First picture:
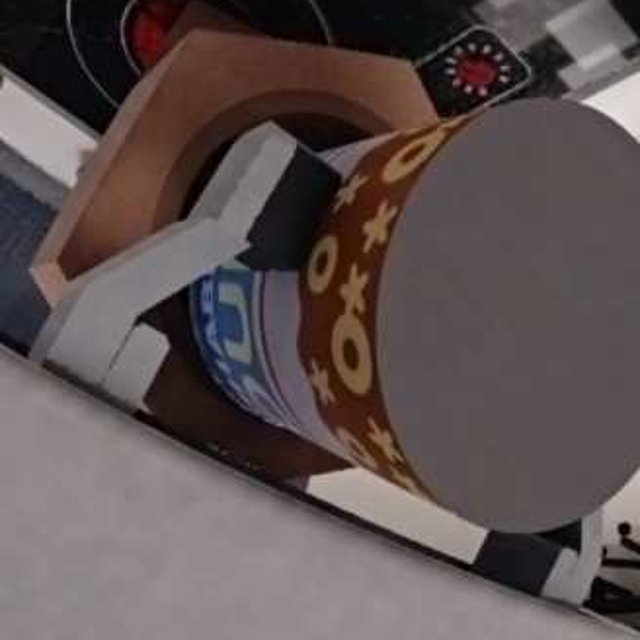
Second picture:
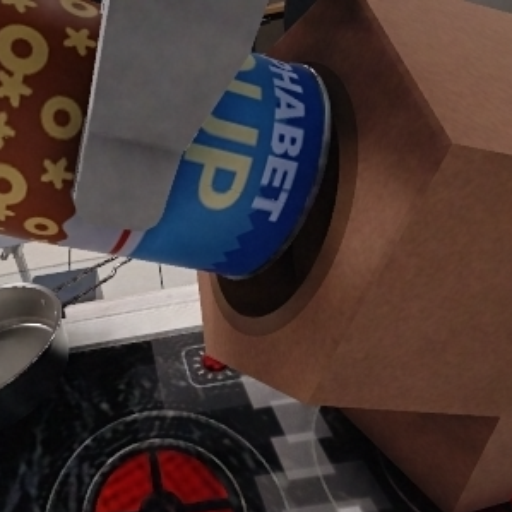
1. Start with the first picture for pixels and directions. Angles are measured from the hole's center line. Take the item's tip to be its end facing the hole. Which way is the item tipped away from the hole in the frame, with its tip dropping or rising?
rising
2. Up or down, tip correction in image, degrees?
Down 3°
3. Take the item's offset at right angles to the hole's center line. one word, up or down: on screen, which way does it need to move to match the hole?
up
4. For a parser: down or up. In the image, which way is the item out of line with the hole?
down
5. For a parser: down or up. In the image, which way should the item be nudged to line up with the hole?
up
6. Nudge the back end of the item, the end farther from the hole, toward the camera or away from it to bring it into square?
Away from it
